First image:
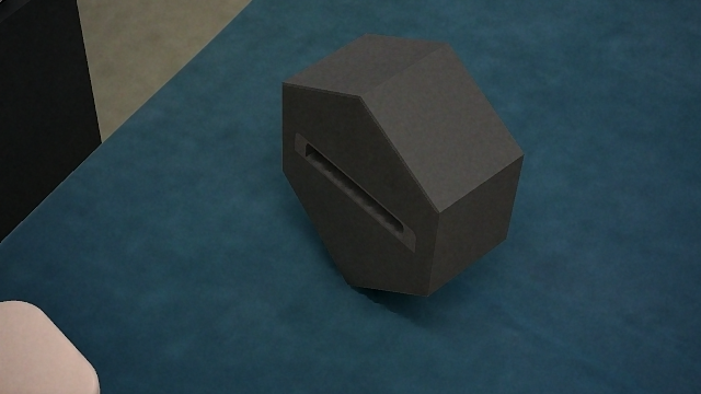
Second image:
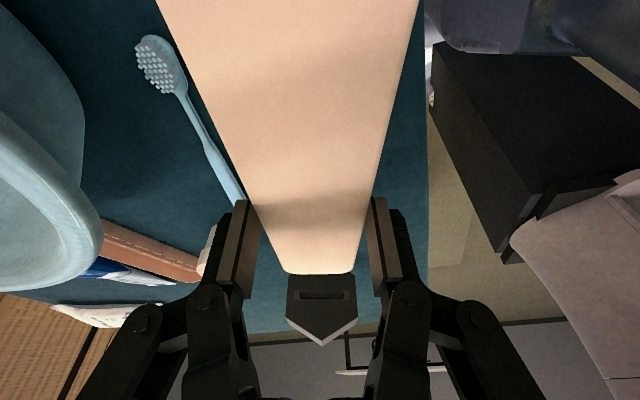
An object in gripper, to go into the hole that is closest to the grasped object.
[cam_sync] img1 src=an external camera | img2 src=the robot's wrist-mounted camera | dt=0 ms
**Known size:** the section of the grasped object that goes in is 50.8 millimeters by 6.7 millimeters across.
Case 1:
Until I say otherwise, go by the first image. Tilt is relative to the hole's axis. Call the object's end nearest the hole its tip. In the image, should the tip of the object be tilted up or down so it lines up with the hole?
up
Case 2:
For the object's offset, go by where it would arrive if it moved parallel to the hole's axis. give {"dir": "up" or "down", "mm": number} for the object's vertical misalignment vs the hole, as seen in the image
{"dir": "up", "mm": 9.3}
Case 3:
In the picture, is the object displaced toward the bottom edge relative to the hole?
No
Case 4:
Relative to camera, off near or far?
Near
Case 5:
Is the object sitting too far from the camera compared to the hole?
No
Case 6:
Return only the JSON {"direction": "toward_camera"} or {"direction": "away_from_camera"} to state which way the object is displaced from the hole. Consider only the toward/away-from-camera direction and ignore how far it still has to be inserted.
{"direction": "toward_camera"}
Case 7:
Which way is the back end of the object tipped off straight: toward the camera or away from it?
The back end is tipped toward the camera.
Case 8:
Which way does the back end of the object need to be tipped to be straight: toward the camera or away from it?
The back end needs to be tipped away from the camera.
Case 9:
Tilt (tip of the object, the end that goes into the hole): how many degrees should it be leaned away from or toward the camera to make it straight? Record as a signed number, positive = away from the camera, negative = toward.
-3°
